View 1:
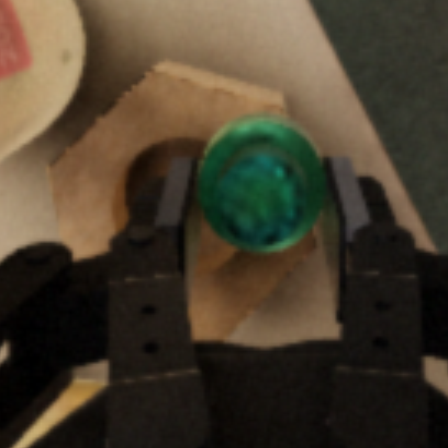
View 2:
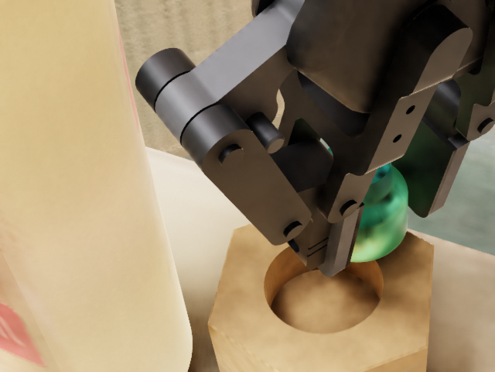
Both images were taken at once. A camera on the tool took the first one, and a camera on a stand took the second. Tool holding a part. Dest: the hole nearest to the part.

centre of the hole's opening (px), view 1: [181, 207]
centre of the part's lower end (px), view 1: [261, 172]
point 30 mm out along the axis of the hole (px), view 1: [165, 243]
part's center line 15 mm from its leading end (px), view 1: [261, 186]
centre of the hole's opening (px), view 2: [323, 282]
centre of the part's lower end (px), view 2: [356, 224]
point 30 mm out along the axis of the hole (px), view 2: [317, 218]
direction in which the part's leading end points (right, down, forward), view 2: [0.10, 0.68, 0.72]
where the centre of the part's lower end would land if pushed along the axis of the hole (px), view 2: [357, 230]
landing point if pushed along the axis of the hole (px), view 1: [262, 170]

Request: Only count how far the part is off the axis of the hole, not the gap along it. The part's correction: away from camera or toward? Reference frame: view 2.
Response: Toward the camera.

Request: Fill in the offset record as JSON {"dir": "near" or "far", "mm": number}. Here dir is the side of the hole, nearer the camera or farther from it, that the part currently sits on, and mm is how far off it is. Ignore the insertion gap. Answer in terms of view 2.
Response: {"dir": "far", "mm": 20.2}

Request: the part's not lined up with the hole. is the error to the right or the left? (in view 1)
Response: to the right
